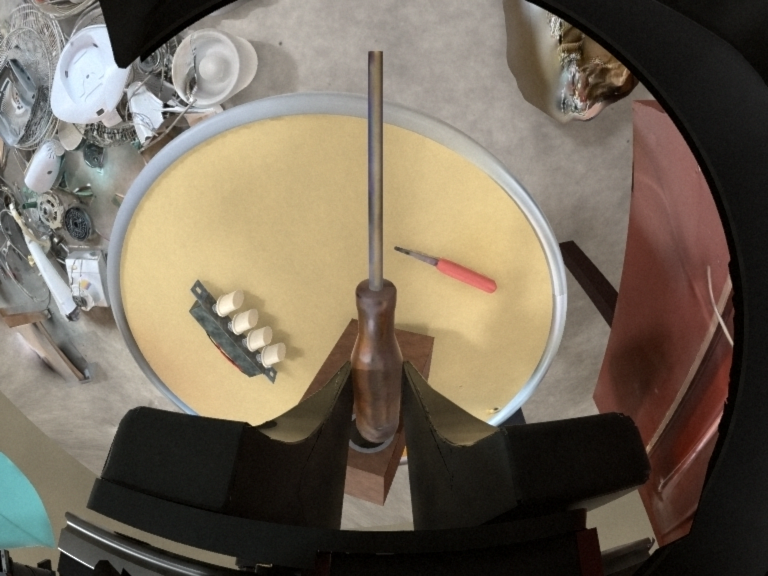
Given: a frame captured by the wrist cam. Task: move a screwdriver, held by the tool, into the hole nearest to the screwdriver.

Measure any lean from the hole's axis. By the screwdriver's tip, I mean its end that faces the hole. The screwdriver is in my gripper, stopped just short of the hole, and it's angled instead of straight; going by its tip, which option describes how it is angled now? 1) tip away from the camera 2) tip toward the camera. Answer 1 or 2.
2

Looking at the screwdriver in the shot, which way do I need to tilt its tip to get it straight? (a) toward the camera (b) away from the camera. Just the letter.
b

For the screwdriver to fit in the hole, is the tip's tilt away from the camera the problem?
No

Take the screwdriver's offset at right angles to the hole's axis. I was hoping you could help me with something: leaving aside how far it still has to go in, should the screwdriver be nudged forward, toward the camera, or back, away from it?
back

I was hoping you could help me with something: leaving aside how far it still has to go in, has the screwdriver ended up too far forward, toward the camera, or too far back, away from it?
forward

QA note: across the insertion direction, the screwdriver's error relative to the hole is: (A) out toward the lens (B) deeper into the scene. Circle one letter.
A

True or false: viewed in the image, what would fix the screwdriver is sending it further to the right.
False

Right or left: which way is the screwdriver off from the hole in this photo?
It's off to the right.
